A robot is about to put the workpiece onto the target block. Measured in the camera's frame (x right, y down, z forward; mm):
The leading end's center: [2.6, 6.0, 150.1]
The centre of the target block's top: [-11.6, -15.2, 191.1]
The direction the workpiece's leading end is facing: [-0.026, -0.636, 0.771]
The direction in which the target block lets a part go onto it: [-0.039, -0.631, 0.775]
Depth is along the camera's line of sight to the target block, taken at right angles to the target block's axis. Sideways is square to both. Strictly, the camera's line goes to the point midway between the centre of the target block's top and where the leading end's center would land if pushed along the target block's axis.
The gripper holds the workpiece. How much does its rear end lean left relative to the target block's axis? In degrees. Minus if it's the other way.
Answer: 0.7
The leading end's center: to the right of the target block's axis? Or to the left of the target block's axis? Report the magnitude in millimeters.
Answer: 12.6 mm right
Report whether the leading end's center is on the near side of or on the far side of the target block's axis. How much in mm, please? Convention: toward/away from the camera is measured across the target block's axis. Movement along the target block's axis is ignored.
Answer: 9.4 mm to the near side
